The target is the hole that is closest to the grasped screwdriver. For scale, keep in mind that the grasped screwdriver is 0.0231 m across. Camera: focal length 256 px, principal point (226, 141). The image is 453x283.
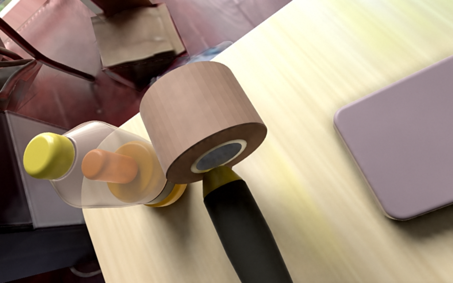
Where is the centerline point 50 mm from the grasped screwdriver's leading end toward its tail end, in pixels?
(260, 266)
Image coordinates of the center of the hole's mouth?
(219, 157)
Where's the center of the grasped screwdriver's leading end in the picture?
(213, 169)
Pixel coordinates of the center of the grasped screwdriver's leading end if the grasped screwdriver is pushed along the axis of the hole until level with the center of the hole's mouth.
(213, 168)
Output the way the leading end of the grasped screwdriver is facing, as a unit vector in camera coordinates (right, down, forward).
[-0.43, -0.82, 0.36]
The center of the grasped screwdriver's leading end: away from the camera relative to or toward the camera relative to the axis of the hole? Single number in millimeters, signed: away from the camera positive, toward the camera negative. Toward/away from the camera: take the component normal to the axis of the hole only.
+12.3
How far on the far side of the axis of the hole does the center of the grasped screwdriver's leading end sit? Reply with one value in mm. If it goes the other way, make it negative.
+12.3
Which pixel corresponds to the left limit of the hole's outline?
(196, 168)
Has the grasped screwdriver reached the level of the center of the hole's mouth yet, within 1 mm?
yes
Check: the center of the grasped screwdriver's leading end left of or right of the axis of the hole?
left
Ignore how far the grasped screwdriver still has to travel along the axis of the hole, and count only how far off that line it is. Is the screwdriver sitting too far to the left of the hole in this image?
Yes
